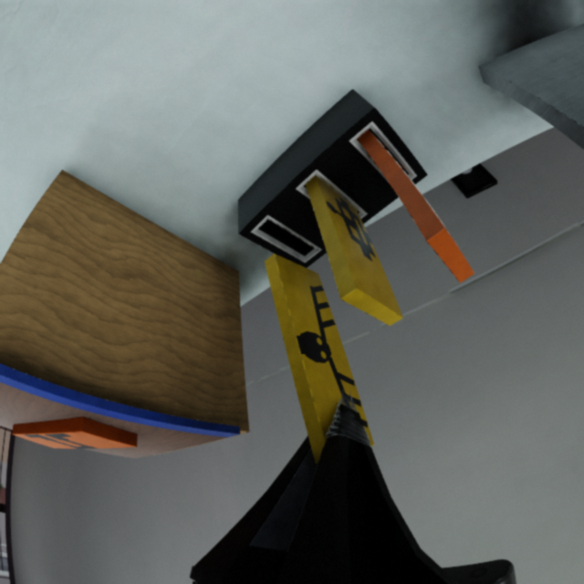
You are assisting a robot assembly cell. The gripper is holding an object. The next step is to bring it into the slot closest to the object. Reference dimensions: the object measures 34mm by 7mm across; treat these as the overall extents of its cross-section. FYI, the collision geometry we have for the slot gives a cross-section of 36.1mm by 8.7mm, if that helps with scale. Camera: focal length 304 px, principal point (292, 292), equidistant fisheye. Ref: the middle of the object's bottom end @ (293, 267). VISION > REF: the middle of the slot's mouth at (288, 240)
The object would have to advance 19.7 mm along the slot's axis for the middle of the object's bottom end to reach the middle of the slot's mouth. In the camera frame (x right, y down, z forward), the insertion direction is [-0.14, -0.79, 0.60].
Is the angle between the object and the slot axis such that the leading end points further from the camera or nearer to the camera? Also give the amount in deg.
Nearer, 7 deg

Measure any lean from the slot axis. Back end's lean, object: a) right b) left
a

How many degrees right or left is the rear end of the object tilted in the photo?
5° right.

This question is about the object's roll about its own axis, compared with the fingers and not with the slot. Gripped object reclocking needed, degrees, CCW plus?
+6°

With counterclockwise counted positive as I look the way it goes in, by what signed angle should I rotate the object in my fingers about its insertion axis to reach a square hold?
6°
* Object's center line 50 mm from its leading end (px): (320, 360)
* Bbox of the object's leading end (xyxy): [263, 252, 318, 279]
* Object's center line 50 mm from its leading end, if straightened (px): (310, 357)
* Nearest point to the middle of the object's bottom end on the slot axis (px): (293, 267)
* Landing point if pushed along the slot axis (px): (287, 241)
